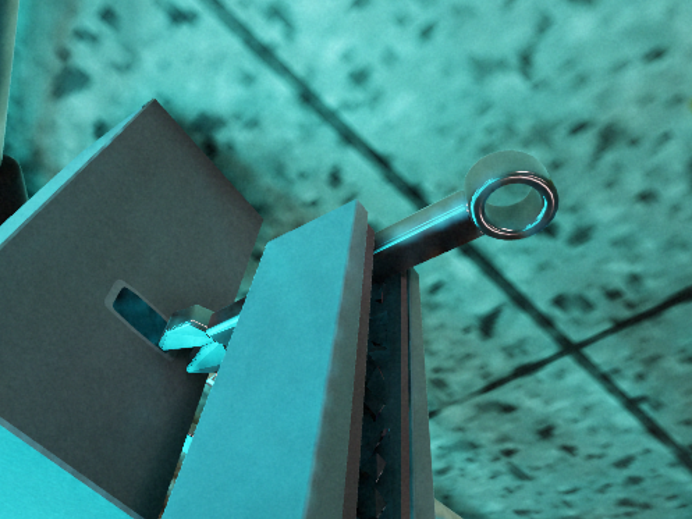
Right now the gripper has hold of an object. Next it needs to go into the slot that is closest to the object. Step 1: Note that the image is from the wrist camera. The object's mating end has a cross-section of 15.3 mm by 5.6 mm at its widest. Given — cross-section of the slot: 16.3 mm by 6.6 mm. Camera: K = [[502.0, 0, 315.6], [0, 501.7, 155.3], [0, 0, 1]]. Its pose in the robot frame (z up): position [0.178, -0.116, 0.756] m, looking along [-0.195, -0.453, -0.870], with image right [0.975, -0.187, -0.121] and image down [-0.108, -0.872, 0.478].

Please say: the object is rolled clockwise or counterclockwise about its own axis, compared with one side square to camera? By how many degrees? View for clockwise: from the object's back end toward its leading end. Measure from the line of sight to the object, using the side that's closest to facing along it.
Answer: Counterclockwise, 36 degrees
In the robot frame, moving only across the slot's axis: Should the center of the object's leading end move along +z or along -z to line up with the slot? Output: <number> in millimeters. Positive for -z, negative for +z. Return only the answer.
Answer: 2
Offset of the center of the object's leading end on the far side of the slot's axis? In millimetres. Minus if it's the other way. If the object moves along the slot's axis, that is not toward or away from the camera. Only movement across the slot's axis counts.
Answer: 3
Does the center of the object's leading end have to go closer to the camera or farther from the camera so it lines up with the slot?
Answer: Closer
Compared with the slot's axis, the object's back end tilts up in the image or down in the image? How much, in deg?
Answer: 0 degrees
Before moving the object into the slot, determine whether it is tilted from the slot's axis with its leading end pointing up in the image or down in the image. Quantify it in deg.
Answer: 0 degrees
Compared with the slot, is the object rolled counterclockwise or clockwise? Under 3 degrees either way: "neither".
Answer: neither
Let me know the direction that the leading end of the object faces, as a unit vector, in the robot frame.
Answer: [-0.90, -0.43, 0.00]
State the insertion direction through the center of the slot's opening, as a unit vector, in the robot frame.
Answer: [-0.90, -0.43, 0.00]
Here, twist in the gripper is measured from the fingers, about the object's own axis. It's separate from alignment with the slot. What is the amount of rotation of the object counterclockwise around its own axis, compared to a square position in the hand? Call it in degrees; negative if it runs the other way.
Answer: -1
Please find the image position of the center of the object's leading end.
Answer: x=176, y=351
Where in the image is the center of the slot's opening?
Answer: x=146, y=320
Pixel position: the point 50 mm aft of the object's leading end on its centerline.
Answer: x=379, y=255
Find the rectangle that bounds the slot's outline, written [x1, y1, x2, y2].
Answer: [114, 288, 175, 352]
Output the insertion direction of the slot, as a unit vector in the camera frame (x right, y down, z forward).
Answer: [-0.80, 0.47, 0.37]
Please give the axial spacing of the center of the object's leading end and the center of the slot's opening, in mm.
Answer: 1 mm
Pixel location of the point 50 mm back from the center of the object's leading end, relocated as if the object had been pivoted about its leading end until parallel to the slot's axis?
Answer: x=379, y=255
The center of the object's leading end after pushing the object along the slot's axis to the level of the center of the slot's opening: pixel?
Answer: x=172, y=353
